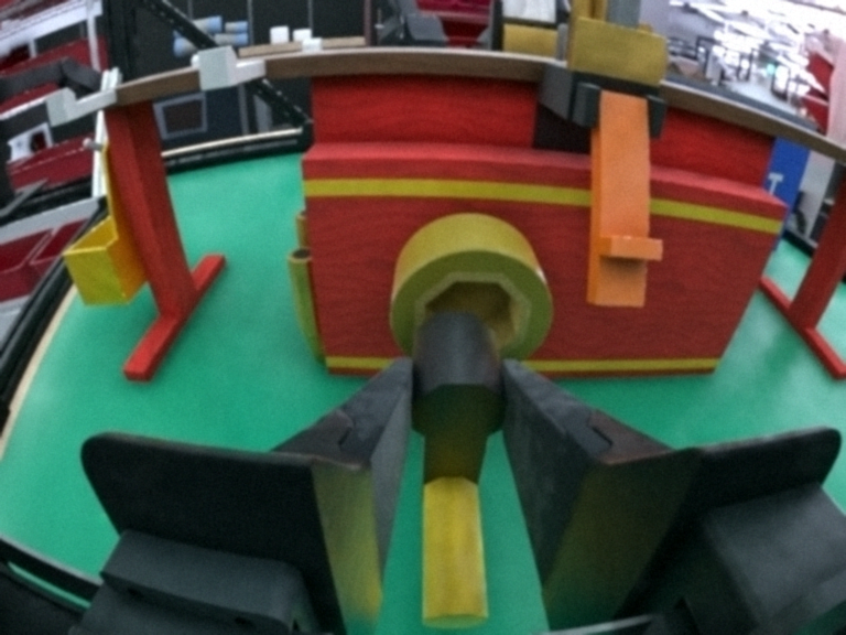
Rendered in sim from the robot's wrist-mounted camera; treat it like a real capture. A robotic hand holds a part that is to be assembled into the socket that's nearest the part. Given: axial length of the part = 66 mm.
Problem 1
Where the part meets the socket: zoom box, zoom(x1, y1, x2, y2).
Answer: zoom(190, 115, 710, 635)
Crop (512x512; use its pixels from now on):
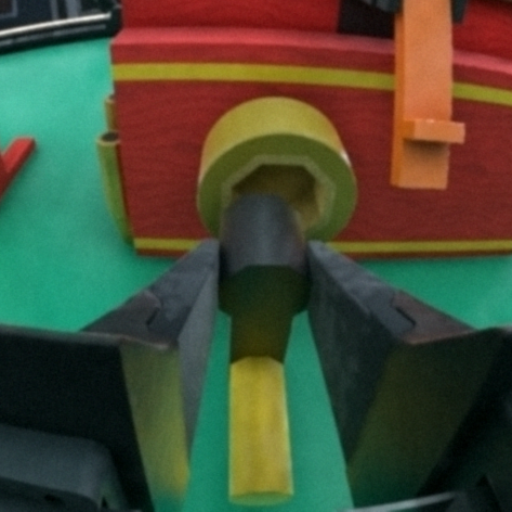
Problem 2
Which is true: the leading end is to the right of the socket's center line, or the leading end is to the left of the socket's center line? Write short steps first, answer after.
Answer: Leading end at (258, 225), socket at (278, 204)
Gap along the axis ≈ 7.0 mm
Pushed straight in, it lands at (257, 209)
Its miss has a component of 20.6 px left
Scale that way ≈ 3.4 px/mm
Offset = 20.6 / 3.4 = 6.1 mm
Answer: Left
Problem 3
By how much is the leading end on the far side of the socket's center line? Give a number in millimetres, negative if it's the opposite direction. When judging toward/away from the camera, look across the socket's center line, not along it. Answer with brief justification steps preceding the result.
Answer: Leading end at (258, 225), socket at (278, 204)
Gap along the axis ≈ 7.0 mm
Pushed straight in, it lands at (257, 209)
Its miss has a component of 3.8 px to the far side
Scale that way ≈ 2.67 px/mm
Offset = 3.8 / 2.67 = 1.4 mm
Answer: 1.4
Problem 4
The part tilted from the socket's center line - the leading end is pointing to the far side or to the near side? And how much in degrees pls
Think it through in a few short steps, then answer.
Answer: Leading end at (258, 225)
50 mm back along its center line: (270, 383)
If it were straight, that would be at (267, 387)
The difference has a component of 2.8 px to the near side
At about 2.23 px/mm, that's 2.8 / 2.23 = 1.3 mm
Its rear end leans asin(1.3 / 50) = 1° that way, so its leading end points to the far side
Answer: Far side, 1°
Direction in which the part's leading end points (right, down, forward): [0.00, -0.58, 0.81]
